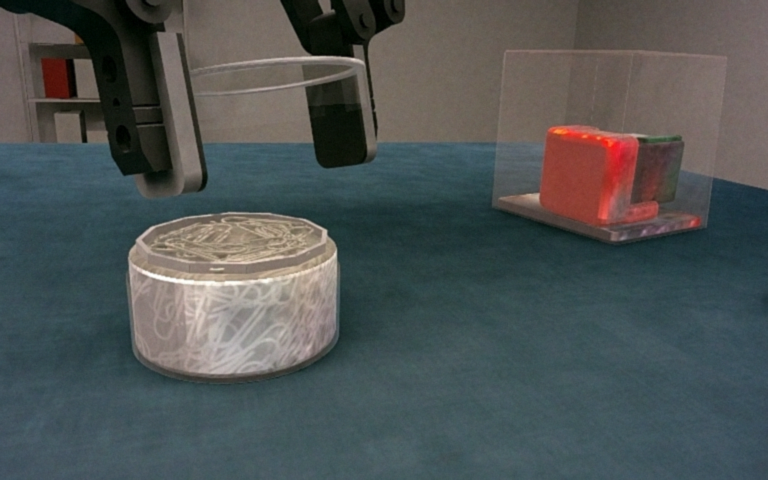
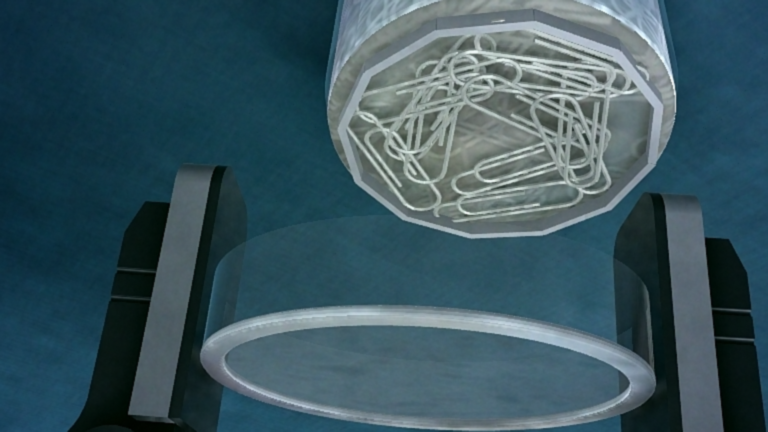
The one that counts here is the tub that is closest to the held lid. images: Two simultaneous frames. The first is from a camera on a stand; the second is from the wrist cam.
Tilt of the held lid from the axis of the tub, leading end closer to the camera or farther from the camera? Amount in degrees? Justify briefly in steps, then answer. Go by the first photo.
If it were straight, the held lid would be seen about 85° from end-on
It's seen about 93° from end-on
Its tail end leans 93 - 85 = 8° farther from the camera, so its leading end points closer to the camera
So: 8 degrees closer

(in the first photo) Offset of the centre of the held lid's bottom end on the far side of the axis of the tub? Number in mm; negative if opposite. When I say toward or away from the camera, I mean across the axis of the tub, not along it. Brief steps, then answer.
The first photo: leading end at (265,118), tub at (236,234)
The second photo: leading end at (427,305), tub at (497,147)
Let g be the gap along the axis, d the offset away from the first photo's camera, and s the offset to the right in the first photo
s ≈ 9.3 mm
In the first photo it looks 33.3 mm out along the axis: 0.96 g + 0.27 d - 0.01 s = 33.3
In the second photo it looks -10.2 mm across the axis (right is positive): -0.74 d - 0.67 s = -10.2
Solving: g = 33.3 mm, d = 5.4 mm
So: 5.4

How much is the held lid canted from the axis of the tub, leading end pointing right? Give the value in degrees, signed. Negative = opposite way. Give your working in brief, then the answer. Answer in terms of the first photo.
Leading end at (265,118)
10 mm back along its center line: (260,83)
If it were straight, that would be at (264,83)
The difference has a component of 4.8 px left
At about 3.56 px/mm, that's 4.8 / 3.56 = 1.3 mm
Its tail end leans asin(1.3 / 10) = 7° that way, so its leading end points right
So: 7
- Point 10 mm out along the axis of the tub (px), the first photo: (234,201)
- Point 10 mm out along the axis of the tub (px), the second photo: (497,193)
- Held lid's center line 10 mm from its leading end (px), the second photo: (424,373)
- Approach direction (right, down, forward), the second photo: [0.07, -0.80, 0.60]
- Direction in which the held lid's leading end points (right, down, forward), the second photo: [0.07, -0.90, 0.42]
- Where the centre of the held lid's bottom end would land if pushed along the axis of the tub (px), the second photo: (435,135)
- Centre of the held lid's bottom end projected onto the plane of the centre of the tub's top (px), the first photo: (267,228)

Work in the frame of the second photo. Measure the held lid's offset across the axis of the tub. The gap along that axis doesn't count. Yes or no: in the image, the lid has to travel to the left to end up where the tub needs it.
No

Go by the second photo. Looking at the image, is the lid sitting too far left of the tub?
Yes

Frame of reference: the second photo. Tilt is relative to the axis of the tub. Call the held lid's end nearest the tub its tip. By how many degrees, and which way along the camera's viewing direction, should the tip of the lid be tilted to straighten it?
12° away from the camera

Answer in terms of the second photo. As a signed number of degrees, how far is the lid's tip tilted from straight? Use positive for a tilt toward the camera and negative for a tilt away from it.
+12°
